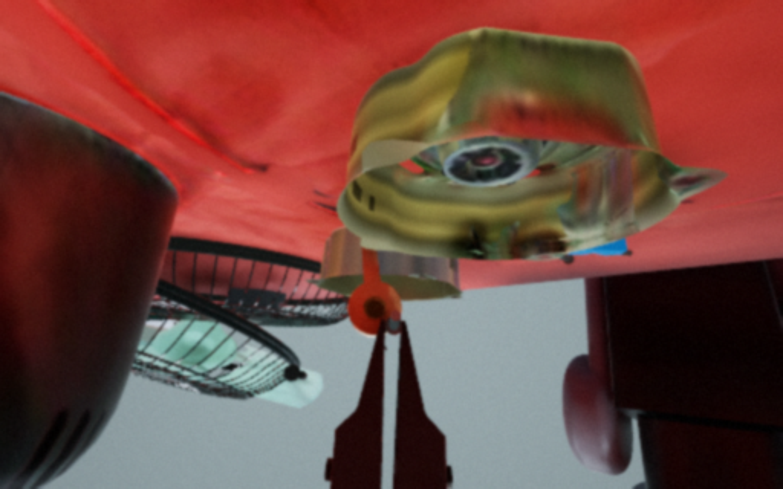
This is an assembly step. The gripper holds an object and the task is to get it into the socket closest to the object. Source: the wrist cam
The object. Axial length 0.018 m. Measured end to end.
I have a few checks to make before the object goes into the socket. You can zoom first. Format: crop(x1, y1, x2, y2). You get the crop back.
crop(330, 270, 490, 430)
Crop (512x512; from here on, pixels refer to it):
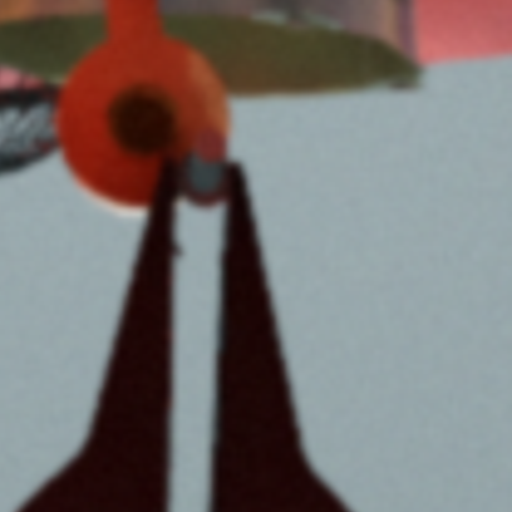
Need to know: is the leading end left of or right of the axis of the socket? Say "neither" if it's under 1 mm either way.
Right
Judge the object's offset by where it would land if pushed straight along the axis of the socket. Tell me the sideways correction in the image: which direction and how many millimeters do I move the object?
Left, 6.7 mm
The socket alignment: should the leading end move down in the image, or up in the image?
Up
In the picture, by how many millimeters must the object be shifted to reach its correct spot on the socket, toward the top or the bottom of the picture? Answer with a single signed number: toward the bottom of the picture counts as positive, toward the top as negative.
-6.8 mm
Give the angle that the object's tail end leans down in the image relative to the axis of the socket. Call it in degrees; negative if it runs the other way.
-6.9
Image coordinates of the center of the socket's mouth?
(143, 118)
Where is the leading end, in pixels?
(203, 181)
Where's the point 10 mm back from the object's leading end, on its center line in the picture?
(207, 162)
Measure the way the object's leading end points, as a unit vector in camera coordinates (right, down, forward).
[-0.03, 0.40, 0.92]
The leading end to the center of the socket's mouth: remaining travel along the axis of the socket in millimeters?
Unclear when looking along the axis: about 0 to 8 mm. A side view would help.
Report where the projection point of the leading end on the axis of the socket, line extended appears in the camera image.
(143, 118)
